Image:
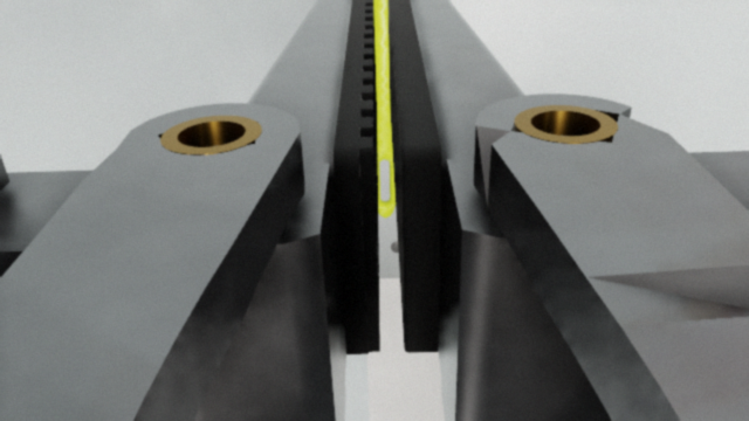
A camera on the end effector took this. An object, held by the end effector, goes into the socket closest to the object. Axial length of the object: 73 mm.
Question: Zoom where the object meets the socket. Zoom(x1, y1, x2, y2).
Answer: zoom(230, 50, 520, 340)
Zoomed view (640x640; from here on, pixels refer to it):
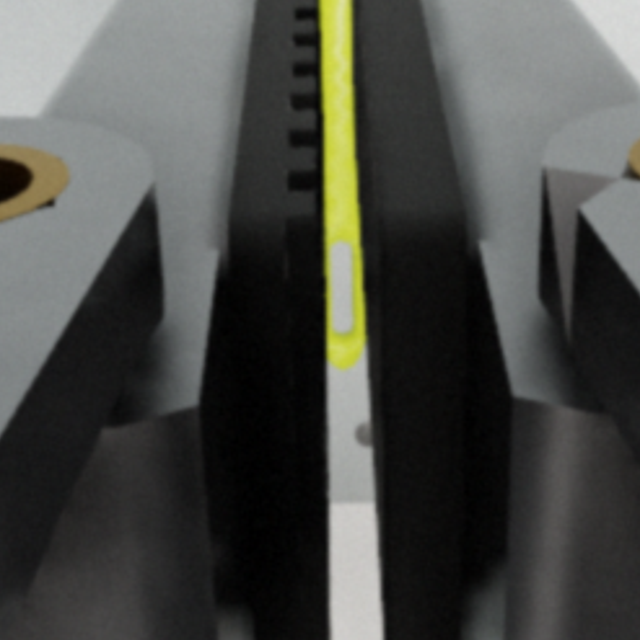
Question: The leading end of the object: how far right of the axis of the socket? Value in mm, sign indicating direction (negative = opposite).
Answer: -3.9
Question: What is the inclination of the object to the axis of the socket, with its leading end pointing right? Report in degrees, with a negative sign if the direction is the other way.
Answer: 0
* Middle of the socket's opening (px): [389, 433]
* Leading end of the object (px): [343, 367]
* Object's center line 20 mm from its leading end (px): [338, 144]
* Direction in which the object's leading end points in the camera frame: [0.03, 0.87, 0.49]
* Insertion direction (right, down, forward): [0.02, 0.88, 0.48]
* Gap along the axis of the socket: 6.8 mm
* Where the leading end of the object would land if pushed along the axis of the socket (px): [344, 437]
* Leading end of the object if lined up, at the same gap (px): [389, 364]
